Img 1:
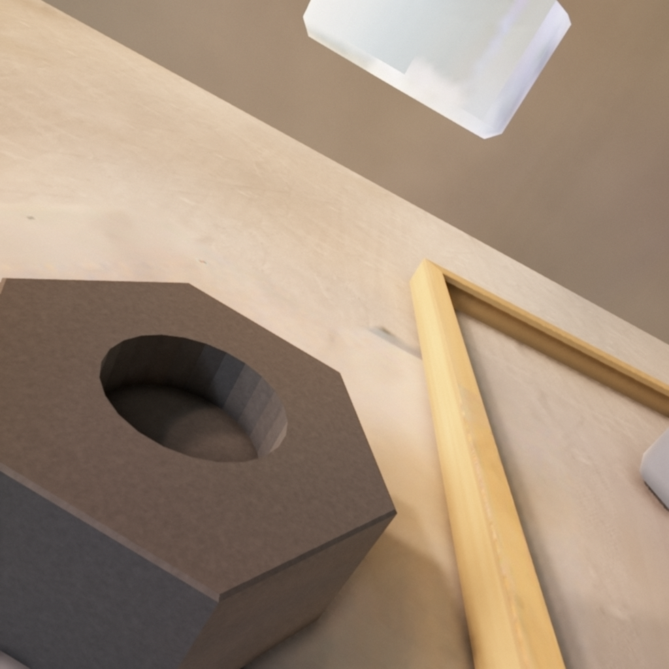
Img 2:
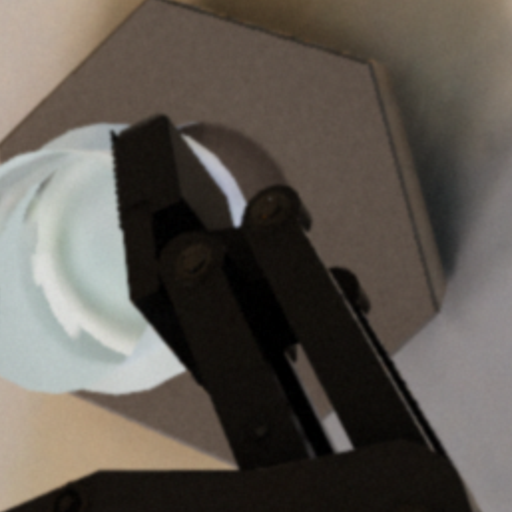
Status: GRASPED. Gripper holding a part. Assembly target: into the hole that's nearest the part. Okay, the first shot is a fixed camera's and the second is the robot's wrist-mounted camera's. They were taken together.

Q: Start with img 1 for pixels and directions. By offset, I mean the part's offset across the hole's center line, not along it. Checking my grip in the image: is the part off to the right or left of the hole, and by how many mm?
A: Right, 8 mm

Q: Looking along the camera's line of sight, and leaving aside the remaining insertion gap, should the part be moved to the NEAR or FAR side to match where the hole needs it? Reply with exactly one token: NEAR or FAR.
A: FAR

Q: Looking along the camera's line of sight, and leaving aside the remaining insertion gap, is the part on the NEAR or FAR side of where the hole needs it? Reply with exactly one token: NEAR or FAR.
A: NEAR

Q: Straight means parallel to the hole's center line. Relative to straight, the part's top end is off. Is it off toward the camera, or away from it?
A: away

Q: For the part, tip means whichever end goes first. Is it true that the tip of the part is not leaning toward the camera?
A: No
